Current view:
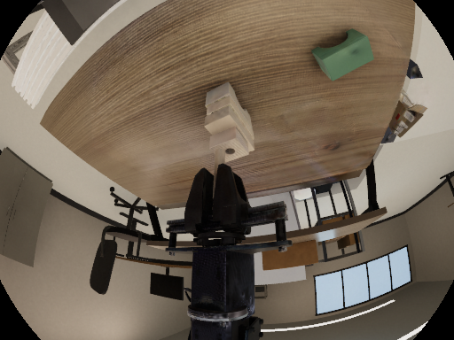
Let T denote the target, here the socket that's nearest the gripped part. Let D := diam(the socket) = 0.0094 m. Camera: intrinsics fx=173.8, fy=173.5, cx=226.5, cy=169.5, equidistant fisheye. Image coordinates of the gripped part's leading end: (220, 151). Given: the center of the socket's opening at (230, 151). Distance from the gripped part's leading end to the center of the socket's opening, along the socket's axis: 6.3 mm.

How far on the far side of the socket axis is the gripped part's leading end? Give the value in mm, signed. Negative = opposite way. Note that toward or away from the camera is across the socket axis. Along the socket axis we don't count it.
-8.1
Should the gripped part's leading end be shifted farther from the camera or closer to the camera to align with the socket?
farther
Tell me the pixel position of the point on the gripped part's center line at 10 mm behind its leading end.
(219, 160)
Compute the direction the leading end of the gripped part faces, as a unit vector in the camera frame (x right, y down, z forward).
[0.01, -0.84, 0.55]
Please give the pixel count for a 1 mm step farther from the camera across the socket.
0.6
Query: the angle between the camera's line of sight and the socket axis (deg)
51°
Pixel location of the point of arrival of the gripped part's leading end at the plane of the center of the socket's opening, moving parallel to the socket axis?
(220, 146)
